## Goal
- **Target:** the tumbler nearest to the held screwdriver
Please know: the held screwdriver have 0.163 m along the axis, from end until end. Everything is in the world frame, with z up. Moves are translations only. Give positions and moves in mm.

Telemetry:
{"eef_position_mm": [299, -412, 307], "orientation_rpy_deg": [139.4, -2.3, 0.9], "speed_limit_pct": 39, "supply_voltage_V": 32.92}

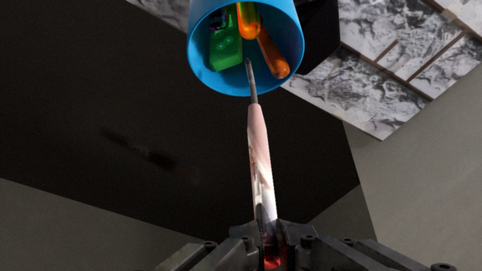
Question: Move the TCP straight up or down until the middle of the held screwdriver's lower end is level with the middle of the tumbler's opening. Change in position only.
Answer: [0, 0, -2]
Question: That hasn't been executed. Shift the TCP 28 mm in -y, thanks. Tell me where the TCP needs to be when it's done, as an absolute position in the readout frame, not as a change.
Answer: [299, -440, 307]
